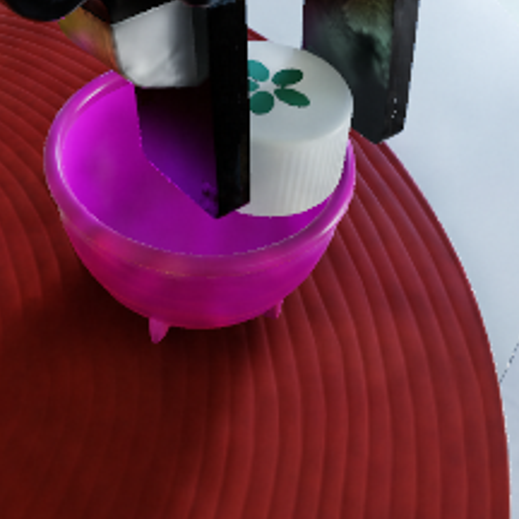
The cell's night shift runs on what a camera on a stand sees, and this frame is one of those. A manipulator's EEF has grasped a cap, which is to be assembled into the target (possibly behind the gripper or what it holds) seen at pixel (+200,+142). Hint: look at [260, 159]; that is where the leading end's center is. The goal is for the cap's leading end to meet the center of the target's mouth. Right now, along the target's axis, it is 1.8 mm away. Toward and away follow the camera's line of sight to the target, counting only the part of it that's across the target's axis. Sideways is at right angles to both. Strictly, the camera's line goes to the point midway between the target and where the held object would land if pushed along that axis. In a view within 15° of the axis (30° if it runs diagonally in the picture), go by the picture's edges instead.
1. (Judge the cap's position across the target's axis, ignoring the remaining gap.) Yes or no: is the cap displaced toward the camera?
Yes
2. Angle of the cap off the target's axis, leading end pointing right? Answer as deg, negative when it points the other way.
0
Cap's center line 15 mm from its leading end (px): [267, 91]
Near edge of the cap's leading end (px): [258, 219]
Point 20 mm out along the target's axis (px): [202, 54]
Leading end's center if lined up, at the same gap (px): [200, 135]
